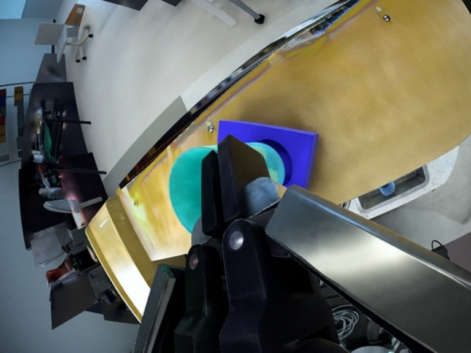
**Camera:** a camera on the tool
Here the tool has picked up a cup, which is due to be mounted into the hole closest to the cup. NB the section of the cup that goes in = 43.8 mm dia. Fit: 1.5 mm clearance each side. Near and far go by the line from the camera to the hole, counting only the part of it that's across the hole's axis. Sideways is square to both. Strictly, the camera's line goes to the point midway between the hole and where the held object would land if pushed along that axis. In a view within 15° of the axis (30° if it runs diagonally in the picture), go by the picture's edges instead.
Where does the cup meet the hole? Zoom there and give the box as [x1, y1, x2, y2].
[200, 130, 320, 250]
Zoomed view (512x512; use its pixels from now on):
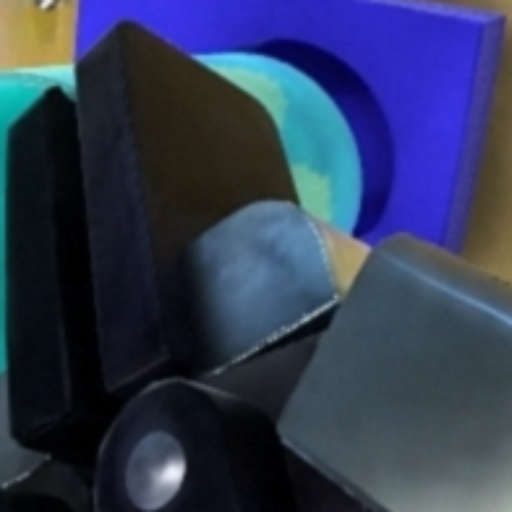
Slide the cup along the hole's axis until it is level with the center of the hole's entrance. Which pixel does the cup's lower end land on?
(295, 149)
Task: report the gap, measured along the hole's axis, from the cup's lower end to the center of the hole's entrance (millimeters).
24 mm
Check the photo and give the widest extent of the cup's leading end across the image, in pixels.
244 px
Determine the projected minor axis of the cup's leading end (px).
217 px
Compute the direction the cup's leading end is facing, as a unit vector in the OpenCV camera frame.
[0.49, -0.23, 0.84]
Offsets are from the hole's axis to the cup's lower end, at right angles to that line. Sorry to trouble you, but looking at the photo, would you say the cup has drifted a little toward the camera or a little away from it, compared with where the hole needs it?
toward
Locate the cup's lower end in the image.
(246, 175)
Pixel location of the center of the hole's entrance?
(279, 157)
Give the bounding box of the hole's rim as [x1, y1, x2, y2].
[175, 39, 393, 271]
